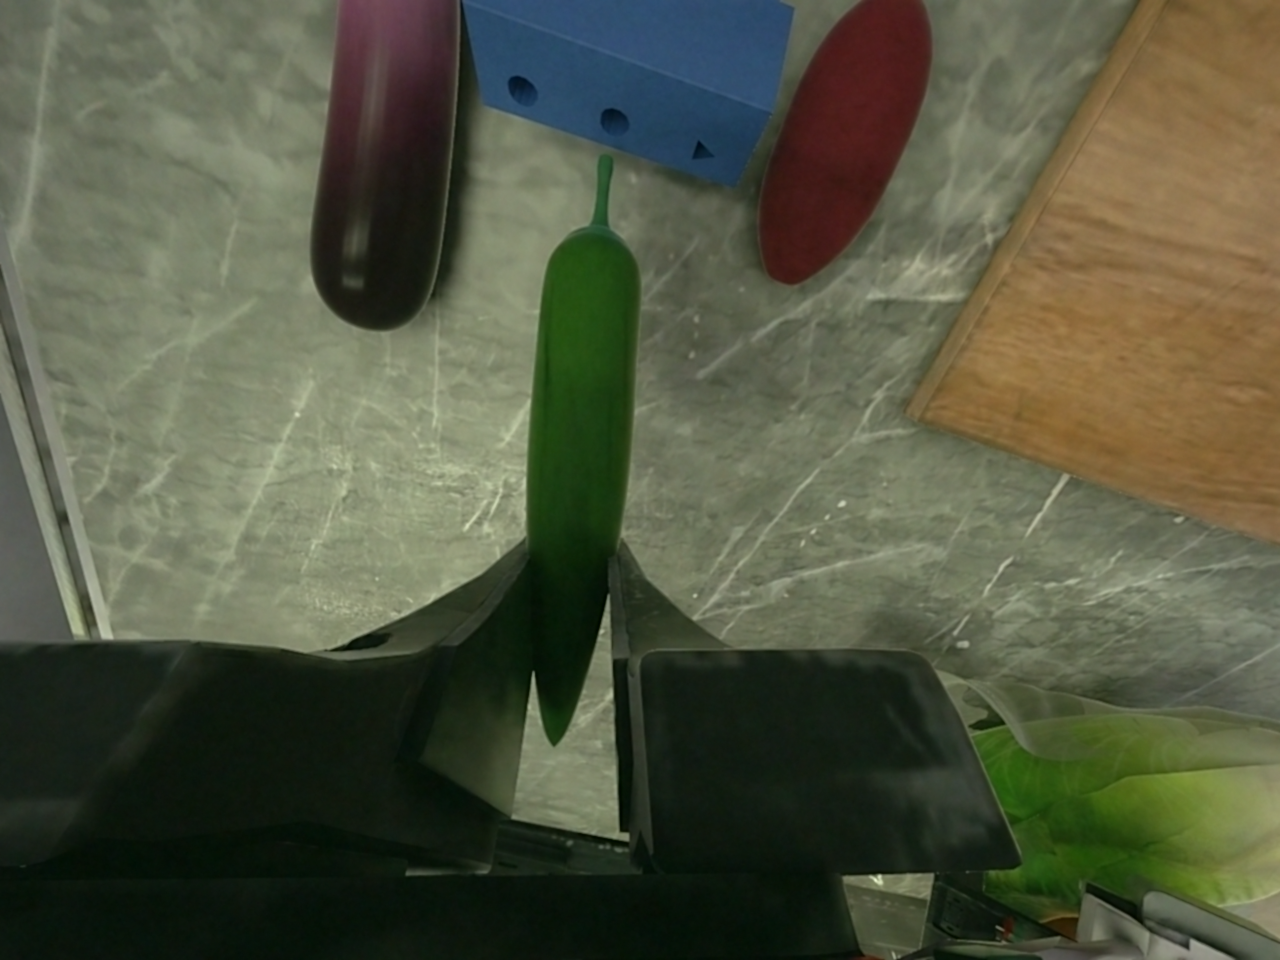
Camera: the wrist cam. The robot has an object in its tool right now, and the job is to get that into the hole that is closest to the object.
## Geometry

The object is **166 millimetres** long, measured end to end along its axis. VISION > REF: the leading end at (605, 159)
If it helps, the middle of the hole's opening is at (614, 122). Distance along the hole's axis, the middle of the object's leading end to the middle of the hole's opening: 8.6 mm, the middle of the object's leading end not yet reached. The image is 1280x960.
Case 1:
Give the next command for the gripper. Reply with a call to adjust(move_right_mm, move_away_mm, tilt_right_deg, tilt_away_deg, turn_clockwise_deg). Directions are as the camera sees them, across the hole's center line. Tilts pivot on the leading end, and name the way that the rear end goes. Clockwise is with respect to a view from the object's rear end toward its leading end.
adjust(-0.2, -3.7, -9, 0, 0)

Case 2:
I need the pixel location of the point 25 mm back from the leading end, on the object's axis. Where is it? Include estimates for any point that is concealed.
(599, 240)

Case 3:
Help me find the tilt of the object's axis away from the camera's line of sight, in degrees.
50 degrees

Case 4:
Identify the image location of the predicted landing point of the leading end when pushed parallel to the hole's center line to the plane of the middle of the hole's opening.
(612, 133)

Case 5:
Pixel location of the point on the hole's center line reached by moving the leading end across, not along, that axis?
(607, 149)

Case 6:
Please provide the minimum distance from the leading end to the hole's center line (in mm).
4 mm
